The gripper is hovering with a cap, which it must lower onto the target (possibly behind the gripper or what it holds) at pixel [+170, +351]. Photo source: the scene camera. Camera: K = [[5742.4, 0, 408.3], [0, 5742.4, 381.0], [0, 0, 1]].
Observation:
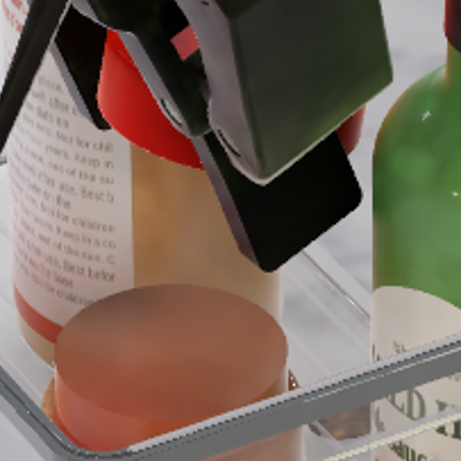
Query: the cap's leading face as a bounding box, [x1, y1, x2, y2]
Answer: [97, 53, 360, 177]
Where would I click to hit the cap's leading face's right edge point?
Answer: (361, 130)
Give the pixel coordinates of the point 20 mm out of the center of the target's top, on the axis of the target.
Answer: (168, 253)
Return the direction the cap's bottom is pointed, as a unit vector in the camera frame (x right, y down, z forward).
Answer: [-0.15, 0.86, 0.48]
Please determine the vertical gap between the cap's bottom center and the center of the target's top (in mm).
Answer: 39.9 mm
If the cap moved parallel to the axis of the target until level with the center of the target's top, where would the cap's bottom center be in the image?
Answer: (233, 310)
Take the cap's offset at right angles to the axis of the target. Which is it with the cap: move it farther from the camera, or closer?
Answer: Move it closer to the camera, 11.4 mm.
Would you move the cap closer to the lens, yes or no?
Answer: Yes
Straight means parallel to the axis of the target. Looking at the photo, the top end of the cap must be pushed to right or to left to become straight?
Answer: left
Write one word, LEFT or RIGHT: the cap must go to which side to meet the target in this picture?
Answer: LEFT
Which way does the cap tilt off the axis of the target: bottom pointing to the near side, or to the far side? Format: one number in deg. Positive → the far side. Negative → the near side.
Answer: -6
